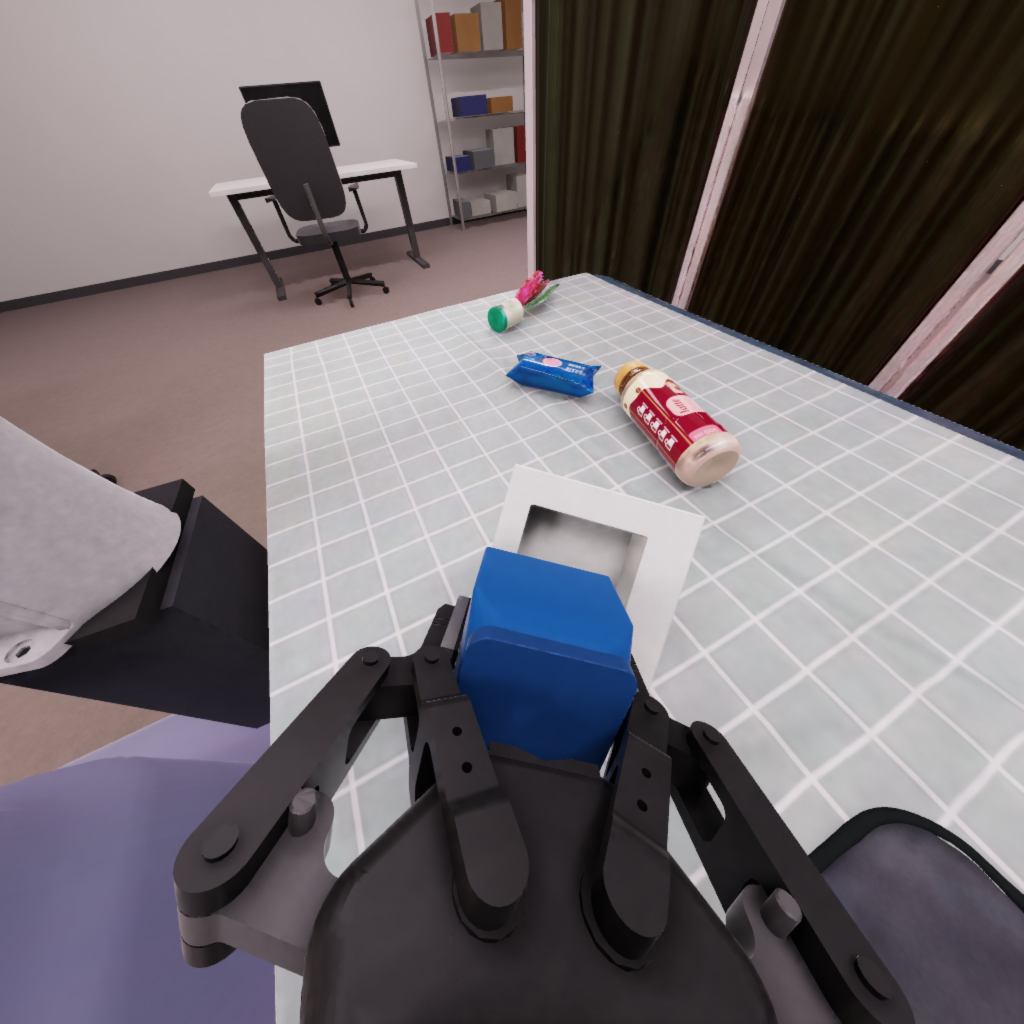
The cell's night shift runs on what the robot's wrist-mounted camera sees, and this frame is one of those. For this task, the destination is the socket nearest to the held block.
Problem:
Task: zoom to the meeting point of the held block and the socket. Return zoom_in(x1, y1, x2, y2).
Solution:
zoom_in(310, 310, 720, 720)
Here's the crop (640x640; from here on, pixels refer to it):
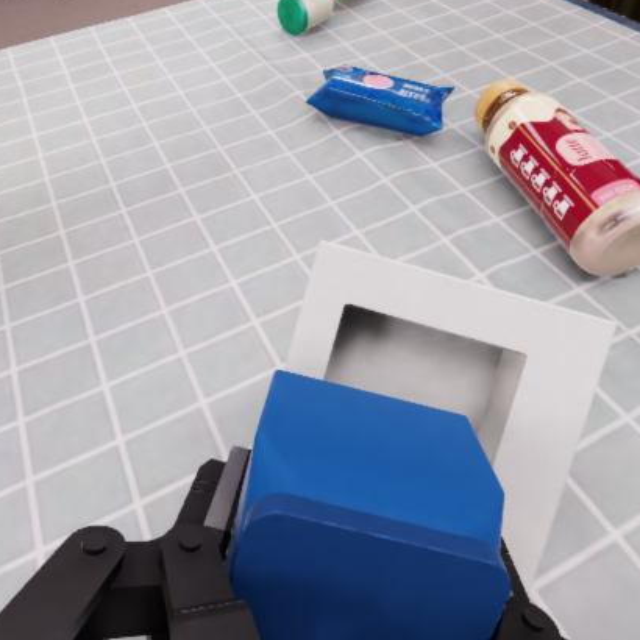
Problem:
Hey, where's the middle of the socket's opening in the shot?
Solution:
[409, 417]
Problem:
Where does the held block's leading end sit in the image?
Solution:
[346, 475]
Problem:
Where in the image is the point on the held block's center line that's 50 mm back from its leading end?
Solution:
[349, 602]
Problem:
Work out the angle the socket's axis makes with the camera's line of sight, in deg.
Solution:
17°
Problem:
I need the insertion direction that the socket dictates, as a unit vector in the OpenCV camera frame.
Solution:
[0.03, -0.06, 1.00]
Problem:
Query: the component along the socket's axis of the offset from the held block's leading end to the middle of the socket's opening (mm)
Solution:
11 mm
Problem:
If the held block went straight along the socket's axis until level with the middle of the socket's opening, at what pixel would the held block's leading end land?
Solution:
[345, 463]
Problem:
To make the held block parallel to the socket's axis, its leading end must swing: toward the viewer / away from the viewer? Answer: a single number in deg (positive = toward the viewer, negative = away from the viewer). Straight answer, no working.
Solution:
-13
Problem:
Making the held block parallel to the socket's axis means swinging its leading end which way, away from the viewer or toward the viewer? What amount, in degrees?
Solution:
Away, 13°
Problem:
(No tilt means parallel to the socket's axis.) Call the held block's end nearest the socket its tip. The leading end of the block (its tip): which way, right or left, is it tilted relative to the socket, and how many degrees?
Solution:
Right, 4°
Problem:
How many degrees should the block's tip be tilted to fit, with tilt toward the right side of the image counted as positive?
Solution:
-4°
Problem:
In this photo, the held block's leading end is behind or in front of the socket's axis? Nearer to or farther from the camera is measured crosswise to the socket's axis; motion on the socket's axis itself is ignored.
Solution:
Behind
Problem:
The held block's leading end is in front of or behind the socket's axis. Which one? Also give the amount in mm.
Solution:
Behind, 10 mm
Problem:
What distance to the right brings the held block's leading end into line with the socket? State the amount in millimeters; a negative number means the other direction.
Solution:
26
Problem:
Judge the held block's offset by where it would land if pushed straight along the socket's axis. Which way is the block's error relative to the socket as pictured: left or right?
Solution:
Left
